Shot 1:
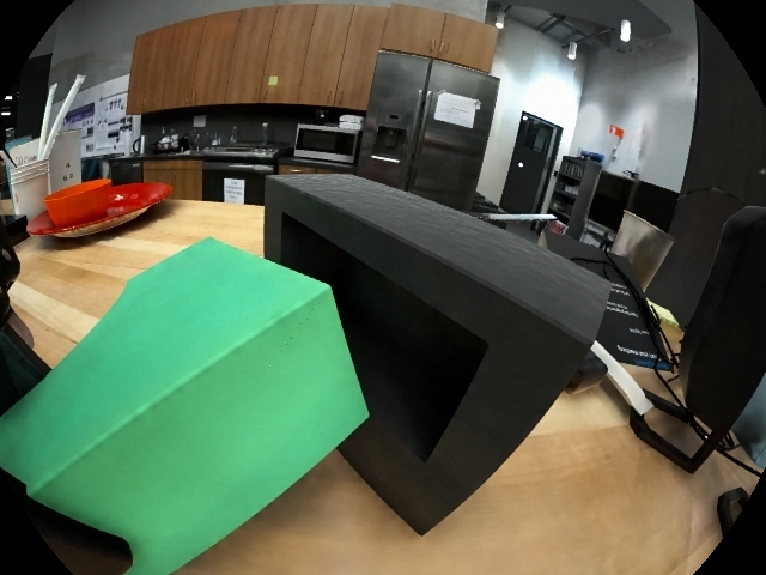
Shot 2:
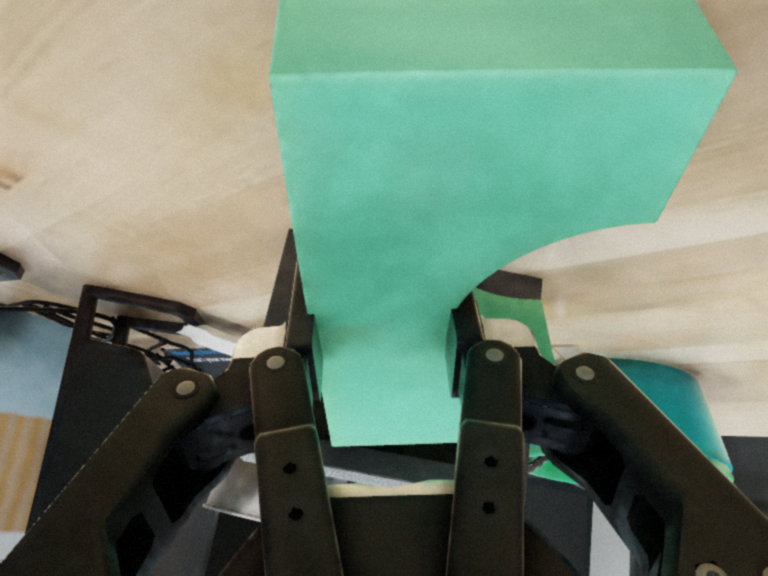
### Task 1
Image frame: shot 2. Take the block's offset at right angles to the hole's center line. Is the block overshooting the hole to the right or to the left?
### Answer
right
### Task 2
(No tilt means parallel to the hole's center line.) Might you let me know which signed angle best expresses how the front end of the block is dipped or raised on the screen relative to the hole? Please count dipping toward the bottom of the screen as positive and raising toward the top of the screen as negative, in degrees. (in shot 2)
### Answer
+14.4°
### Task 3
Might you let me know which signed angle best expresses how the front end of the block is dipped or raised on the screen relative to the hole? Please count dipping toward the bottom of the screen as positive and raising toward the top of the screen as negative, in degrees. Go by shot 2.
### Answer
+14.4°
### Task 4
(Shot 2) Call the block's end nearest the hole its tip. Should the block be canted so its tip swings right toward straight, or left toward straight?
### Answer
Left
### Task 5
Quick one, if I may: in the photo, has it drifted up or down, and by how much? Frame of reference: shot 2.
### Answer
Down, 2.8 mm
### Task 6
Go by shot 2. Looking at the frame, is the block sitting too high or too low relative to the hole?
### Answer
Too low
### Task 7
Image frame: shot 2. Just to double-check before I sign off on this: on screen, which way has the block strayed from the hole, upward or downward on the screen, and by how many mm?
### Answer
Downward, 2.8 mm
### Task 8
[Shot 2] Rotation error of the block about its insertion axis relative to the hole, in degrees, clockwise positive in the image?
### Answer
-10.8
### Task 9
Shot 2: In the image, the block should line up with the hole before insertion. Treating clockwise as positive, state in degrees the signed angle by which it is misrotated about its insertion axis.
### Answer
-10.8°
